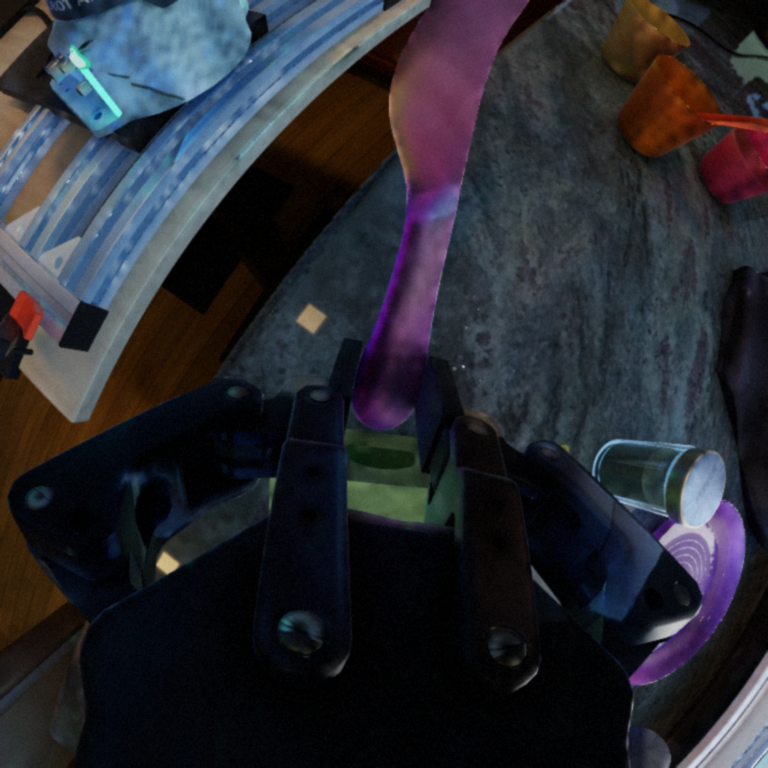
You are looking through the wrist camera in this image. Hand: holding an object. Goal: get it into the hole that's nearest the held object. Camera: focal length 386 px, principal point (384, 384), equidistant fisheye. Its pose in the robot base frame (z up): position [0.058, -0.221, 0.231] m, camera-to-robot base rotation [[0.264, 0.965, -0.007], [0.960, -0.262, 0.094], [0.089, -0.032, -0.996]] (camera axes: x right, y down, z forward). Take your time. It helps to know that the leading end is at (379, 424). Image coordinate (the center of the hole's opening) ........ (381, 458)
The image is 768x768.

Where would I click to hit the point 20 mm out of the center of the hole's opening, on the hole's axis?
(392, 418)

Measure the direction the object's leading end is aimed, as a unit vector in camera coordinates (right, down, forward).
[-0.18, 0.77, 0.62]

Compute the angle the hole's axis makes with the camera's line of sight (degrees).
51

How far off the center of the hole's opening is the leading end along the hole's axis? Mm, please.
17.0 mm

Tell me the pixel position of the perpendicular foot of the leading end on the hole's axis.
(390, 424)

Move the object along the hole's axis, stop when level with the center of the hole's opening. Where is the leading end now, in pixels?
(370, 457)

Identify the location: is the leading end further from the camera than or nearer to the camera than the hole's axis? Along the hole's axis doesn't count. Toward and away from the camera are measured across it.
Nearer

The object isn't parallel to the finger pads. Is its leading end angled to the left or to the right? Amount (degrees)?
2 degrees right

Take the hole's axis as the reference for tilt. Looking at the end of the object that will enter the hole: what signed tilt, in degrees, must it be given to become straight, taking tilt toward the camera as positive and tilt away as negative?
10°

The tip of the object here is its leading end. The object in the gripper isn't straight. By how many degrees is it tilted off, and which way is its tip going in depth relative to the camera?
10°, tip away from the camera

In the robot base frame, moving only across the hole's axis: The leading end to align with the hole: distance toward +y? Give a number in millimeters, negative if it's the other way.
+4.1

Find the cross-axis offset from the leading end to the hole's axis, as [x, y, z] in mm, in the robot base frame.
[1.4, 4.1, -0.9]

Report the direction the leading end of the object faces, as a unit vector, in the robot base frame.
[0.69, -0.31, -0.66]

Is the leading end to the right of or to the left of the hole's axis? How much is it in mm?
4.2 mm left

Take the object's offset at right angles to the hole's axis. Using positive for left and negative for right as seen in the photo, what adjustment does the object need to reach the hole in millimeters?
-4.2 mm
